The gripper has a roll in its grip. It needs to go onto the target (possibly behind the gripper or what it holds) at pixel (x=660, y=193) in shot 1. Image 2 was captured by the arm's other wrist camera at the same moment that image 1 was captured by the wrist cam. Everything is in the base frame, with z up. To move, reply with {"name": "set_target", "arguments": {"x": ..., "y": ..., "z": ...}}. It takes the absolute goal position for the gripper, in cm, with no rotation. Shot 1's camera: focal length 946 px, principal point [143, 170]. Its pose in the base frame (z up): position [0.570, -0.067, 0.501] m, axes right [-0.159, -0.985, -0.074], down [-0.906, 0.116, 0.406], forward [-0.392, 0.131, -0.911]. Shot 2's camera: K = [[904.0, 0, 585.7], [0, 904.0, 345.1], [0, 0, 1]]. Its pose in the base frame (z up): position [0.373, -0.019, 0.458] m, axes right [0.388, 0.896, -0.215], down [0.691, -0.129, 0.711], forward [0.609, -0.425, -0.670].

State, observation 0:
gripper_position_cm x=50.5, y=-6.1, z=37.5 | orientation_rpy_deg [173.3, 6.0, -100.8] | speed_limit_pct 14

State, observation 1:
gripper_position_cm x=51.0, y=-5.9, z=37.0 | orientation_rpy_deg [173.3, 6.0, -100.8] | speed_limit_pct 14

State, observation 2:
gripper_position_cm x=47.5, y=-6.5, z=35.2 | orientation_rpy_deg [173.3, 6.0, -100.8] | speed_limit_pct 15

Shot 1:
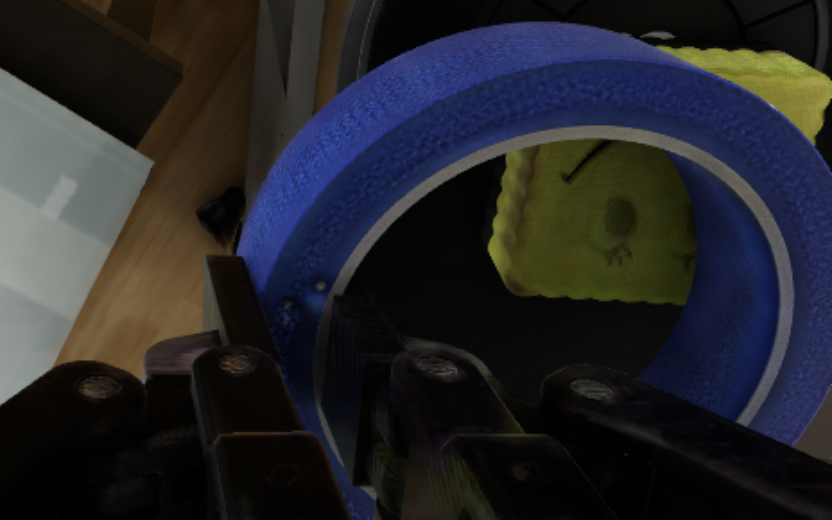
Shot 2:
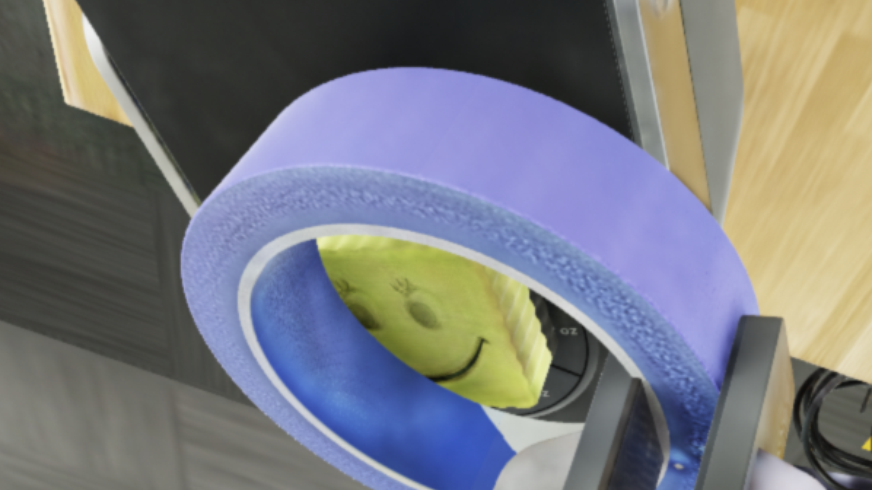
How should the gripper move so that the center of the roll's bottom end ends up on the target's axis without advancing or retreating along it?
{"name": "set_target", "arguments": {"x": 48.7, "y": -9.8, "z": 35.2}}
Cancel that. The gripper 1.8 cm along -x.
{"name": "set_target", "arguments": {"x": 45.7, "y": -6.5, "z": 35.2}}
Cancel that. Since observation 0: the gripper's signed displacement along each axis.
x=-3.0, y=-0.4, z=-2.3
